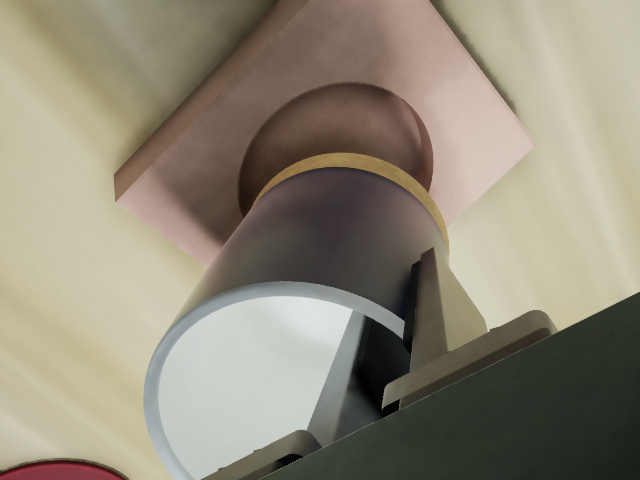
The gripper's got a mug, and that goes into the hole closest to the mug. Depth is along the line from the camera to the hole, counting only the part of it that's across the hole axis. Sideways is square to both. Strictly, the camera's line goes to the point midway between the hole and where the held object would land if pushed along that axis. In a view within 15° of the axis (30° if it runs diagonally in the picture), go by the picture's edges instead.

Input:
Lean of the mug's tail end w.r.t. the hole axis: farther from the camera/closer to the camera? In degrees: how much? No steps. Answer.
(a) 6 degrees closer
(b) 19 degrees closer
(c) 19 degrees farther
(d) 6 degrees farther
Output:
b
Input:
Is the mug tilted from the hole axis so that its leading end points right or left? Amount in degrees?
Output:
Right, 18 degrees
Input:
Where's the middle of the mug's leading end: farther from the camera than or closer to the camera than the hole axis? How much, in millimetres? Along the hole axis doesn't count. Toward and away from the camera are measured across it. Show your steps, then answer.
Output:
Leading end at [345, 251], hole at [339, 182]
Gap along the axis ≈ 16.9 mm
Pushed straight in, it lands at [331, 229]
Its miss has a component of 34.5 px farther from the camera
Scale that way ≈ 2.17 px/mm
Offset = 34.5 / 2.17 = 15.9 mm
Answer: Farther, 15.9 mm
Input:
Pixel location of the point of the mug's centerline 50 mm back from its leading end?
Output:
[327, 319]
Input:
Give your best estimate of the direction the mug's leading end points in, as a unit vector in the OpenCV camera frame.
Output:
[0.14, -0.40, 0.90]
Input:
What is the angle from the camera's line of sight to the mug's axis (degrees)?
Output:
26 degrees
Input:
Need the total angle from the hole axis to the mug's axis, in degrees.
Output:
25 degrees
